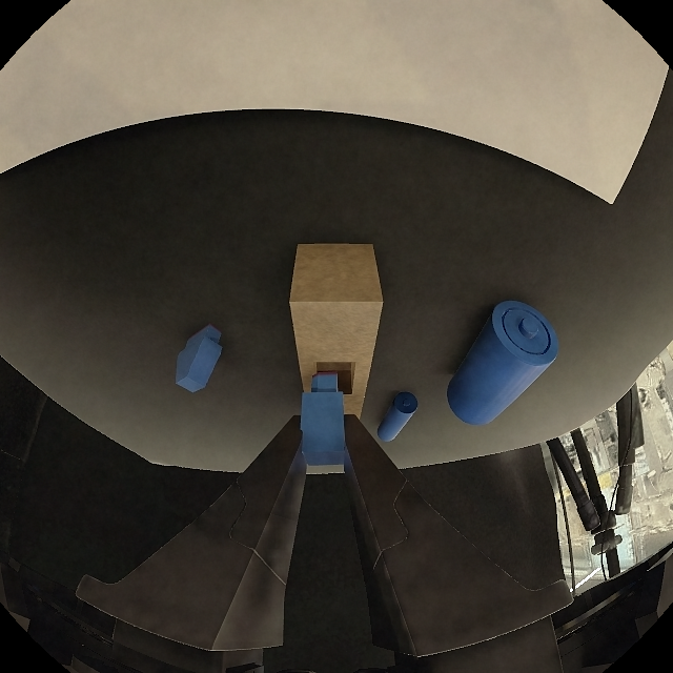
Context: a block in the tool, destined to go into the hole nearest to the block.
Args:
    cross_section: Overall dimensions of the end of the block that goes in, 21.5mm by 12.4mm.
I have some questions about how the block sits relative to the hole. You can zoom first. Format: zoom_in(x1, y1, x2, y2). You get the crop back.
zoom_in(260, 310, 430, 480)
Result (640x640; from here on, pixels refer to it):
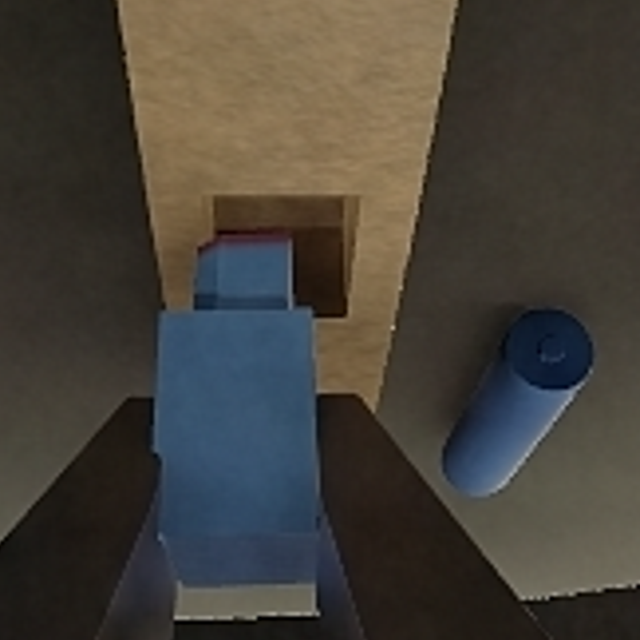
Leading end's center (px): (247, 276)
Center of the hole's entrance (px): (280, 263)
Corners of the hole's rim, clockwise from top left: (200, 195), (361, 195), (346, 318), (212, 319)
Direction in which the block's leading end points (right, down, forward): [-0.01, -0.81, 0.58]
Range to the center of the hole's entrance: 10.5 cm
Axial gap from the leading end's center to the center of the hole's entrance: 2 mm
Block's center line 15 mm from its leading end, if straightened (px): (247, 427)
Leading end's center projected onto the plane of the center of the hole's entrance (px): (247, 259)

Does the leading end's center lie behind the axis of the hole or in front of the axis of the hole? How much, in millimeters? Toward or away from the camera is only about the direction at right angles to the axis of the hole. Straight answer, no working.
In front, 1 mm

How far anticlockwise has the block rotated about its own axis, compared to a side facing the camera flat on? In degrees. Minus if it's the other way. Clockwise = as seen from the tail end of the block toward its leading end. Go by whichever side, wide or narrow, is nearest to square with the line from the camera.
4

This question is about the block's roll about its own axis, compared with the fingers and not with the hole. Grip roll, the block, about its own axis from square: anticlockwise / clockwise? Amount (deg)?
Anticlockwise, 2 degrees

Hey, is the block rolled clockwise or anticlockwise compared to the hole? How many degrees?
Anticlockwise, 3 degrees

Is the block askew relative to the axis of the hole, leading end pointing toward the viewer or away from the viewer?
Toward

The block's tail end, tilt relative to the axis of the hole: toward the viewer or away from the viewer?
Away

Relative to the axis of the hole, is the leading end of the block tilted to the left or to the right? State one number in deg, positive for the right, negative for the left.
0
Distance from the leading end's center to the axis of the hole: 3 mm
